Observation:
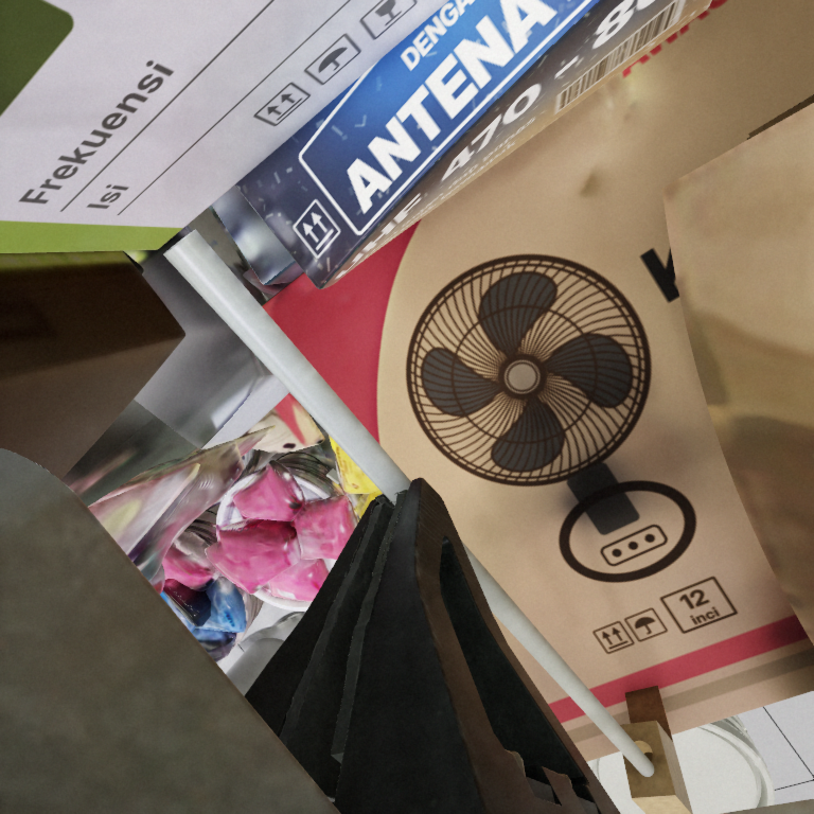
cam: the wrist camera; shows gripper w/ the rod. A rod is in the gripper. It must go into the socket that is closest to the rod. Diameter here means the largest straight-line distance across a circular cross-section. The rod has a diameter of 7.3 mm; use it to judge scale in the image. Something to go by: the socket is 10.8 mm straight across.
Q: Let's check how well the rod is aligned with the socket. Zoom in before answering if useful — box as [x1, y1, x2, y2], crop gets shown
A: [590, 704, 700, 814]
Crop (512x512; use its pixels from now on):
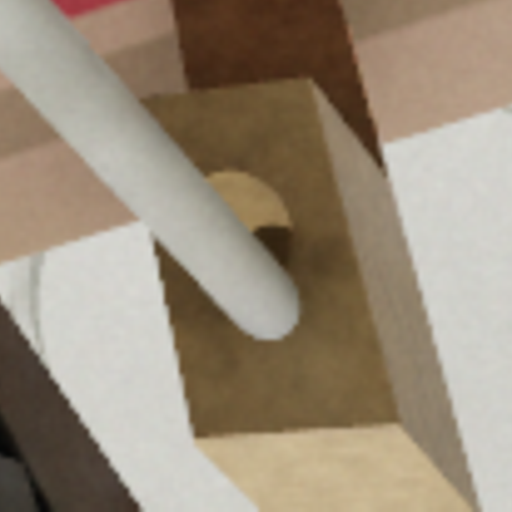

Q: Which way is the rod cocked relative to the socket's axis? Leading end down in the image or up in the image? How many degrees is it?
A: Up, 3°

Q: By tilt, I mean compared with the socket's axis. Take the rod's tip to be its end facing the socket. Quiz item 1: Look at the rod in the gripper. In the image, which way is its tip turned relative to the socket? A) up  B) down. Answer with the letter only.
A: A

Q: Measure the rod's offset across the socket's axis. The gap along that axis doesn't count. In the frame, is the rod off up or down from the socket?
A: down

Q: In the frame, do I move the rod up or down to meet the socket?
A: up
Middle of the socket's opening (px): (237, 228)
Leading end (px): (261, 297)
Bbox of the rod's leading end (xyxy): [223, 256, 299, 340]
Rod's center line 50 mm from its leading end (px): (108, 127)
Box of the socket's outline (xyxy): [184, 170, 292, 288]
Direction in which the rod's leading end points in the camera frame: [0.52, 0.68, 0.51]
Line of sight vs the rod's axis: 19°
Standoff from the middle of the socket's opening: 1.4 mm
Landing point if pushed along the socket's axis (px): (265, 302)
